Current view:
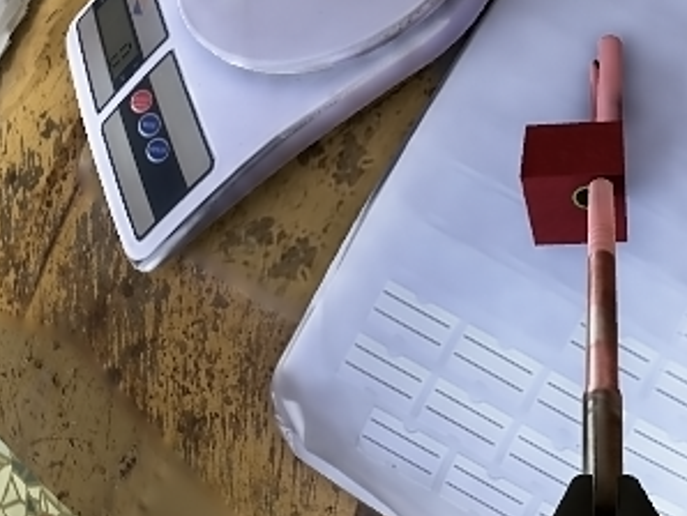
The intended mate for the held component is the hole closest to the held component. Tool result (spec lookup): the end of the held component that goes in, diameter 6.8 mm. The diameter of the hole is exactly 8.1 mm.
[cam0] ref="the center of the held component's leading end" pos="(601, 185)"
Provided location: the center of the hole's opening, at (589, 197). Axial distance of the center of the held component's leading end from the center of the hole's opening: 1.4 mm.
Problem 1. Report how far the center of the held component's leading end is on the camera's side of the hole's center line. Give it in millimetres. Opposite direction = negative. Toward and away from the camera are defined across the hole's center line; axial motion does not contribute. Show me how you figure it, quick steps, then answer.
Leading end at (601, 185), hole at (589, 197)
Gap along the axis ≈ 1.4 mm
Pushed straight in, it lands at (601, 182)
Its miss has a component of 15.2 px towards the camera
Scale that way ≈ 2.39 px/mm
Offset = 15.2 / 2.39 = 6.4 mm
=> +6.4
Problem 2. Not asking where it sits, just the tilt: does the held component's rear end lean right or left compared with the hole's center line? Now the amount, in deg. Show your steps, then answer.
Leading end at (601, 185)
50 mm back along its center line: (601, 316)
If it were straight, that would be at (601, 340)
The difference has a component of 0.2 px left
At about 4.36 px/mm, that's 0.2 / 4.36 = 0.0 mm
Its rear end leans asin(0.0 / 50) = 0° that way
=> 0°
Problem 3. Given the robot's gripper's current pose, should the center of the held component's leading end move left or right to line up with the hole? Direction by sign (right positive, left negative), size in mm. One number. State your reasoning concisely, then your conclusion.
Leading end at (601, 185), hole at (589, 197)
Gap along the axis ≈ 1.4 mm
Pushed straight in, it lands at (601, 182)
Its miss has a component of 11.6 px right
Scale that way ≈ 3.49 px/mm
Offset = 11.6 / 3.49 = 3.3 mm
=> -3.3
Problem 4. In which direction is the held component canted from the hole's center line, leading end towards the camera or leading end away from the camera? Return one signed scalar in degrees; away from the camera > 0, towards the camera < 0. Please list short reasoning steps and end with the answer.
Leading end at (601, 185)
50 mm back along its center line: (601, 316)
If it were straight, that would be at (601, 340)
The difference has a component of 20.9 px towards the camera
At about 2.25 px/mm, that's 20.9 / 2.25 = 9.3 mm
Its rear end leans asin(9.3 / 50) = 11° that way, so its leading end points away from the camera
=> +11
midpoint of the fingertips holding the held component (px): (604, 500)
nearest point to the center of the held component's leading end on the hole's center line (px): (589, 201)
